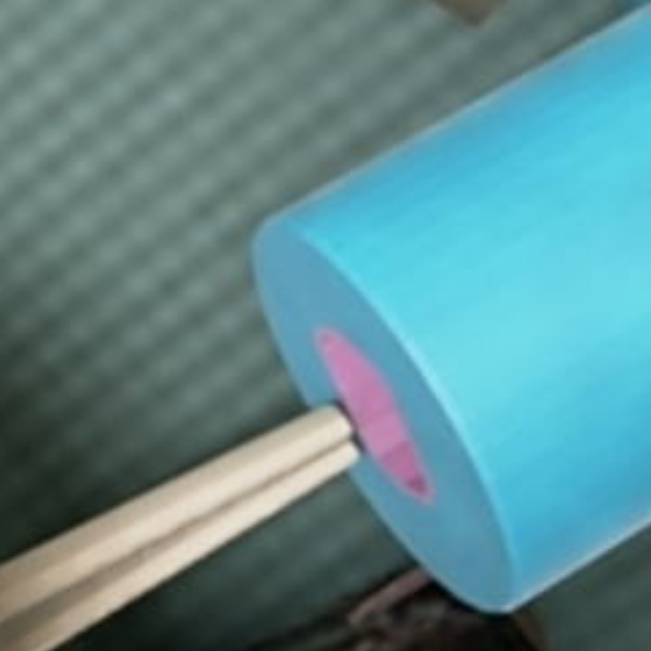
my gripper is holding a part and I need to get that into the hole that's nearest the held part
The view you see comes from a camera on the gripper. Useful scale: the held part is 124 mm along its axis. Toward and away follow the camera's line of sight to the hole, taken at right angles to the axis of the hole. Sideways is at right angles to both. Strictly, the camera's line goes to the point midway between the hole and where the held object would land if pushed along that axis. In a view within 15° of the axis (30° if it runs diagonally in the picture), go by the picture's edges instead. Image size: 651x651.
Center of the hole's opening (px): (373,414)
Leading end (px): (343,430)
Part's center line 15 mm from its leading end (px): (136,546)
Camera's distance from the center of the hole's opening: 13.1 cm
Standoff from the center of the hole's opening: 3 mm

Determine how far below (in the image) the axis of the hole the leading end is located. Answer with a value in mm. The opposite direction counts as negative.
0

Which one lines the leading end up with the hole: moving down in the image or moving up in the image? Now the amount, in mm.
0 mm

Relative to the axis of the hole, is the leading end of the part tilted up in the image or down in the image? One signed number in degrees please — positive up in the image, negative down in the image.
-1.3

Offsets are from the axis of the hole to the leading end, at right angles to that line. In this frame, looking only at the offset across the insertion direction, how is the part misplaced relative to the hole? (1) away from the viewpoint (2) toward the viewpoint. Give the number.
2
